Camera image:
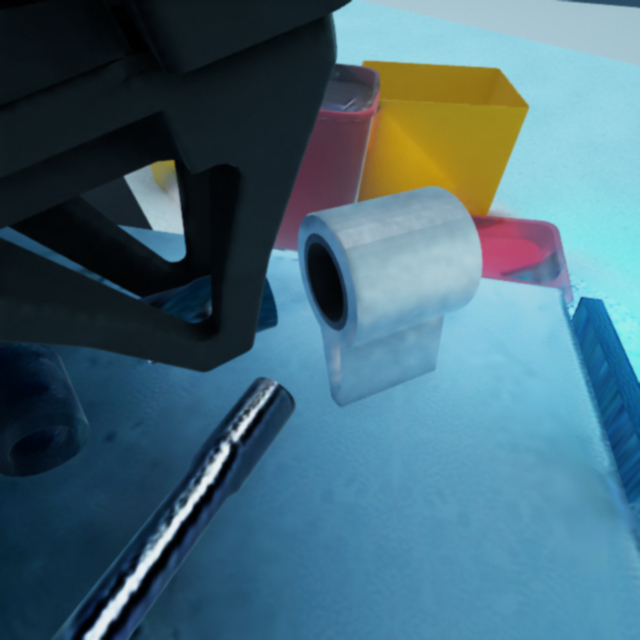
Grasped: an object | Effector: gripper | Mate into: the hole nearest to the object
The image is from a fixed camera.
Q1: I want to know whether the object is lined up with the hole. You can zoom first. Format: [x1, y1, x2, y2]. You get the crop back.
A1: [110, 160, 390, 440]
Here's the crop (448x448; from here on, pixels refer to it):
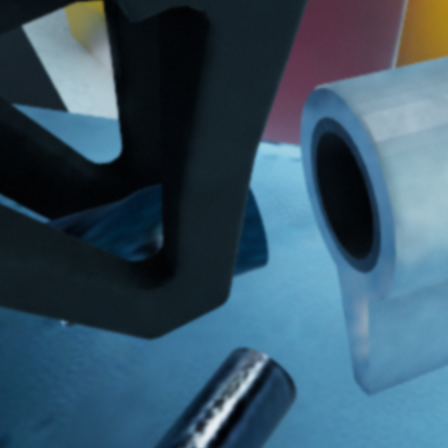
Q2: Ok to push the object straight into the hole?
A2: Yes. It's lined up and straight, so guide it straight in.
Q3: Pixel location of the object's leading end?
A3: (248, 215)
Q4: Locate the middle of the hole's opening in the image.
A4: (342, 196)
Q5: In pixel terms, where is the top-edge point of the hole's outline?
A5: (324, 132)
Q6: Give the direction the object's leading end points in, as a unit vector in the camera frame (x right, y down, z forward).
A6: [0.90, -0.31, 0.30]
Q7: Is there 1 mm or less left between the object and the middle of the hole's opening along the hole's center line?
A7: no
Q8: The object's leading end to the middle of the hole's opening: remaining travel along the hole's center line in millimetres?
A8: 18 mm
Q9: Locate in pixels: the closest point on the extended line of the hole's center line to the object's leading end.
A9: (249, 223)
